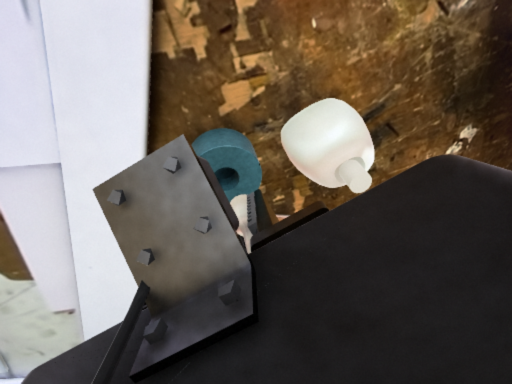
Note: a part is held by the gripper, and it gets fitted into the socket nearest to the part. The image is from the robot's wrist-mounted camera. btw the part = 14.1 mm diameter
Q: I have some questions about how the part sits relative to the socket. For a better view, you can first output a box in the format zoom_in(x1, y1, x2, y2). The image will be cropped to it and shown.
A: zoom_in(170, 130, 310, 270)
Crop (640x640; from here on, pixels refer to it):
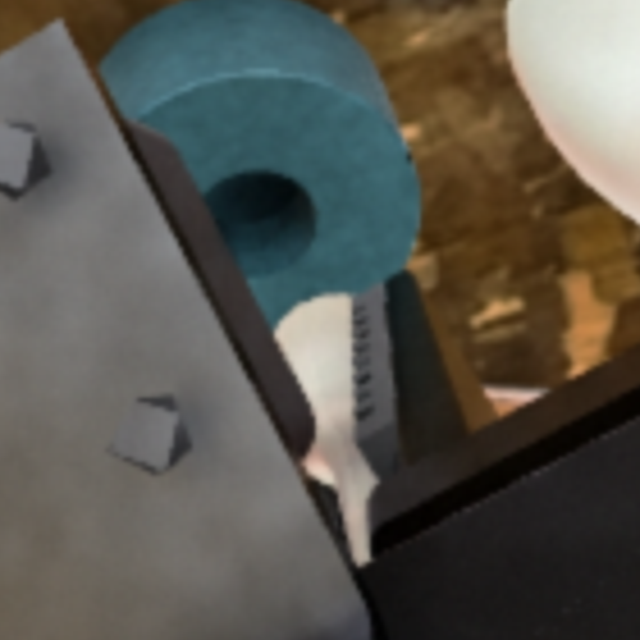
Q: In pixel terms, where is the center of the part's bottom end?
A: (332, 345)
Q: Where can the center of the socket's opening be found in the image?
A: (254, 225)
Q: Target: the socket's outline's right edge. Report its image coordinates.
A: (317, 211)
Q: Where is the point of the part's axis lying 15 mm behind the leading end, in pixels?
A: (351, 428)
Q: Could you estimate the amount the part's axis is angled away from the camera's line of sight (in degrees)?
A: 37
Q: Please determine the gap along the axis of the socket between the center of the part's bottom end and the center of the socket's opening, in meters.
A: 0.0287
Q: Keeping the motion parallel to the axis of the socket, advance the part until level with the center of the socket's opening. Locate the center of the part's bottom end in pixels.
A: (299, 212)
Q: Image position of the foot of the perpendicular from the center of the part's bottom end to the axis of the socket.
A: (282, 360)
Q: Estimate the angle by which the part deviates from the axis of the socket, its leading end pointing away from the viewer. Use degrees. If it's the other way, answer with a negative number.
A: +1
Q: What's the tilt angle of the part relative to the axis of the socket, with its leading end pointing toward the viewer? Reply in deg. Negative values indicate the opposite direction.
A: -1
